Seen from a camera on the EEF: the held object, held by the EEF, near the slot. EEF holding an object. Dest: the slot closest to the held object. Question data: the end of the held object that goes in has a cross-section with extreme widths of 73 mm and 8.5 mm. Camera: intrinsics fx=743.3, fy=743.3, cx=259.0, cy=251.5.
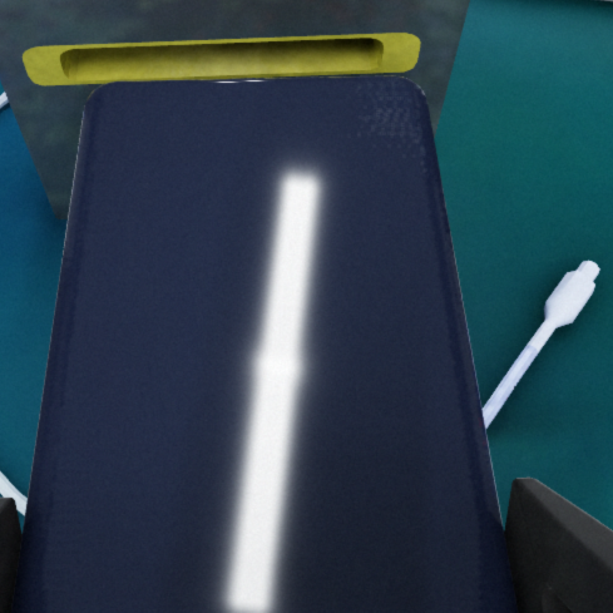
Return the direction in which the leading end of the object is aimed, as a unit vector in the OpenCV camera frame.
[-0.01, -0.85, 0.52]

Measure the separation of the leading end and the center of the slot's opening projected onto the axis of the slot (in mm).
11.6

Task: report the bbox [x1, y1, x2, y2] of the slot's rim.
[60, 38, 382, 80]

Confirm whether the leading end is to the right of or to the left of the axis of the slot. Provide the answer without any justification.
Right

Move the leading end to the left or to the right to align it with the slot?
Left

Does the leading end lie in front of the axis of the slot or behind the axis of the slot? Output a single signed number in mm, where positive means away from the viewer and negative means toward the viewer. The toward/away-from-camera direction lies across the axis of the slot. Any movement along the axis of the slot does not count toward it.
-2.1

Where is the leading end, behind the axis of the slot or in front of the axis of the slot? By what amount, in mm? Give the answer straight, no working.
2.1 mm in front

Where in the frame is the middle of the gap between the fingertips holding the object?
[261, 521]

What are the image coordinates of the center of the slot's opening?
[222, 59]

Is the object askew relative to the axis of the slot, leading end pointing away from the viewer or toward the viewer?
Toward

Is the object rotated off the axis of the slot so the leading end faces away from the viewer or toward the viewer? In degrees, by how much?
3 degrees toward

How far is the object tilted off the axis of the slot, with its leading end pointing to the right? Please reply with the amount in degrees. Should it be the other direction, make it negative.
1

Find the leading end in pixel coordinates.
[255, 87]

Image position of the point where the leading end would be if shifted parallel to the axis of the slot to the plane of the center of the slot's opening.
[253, 51]
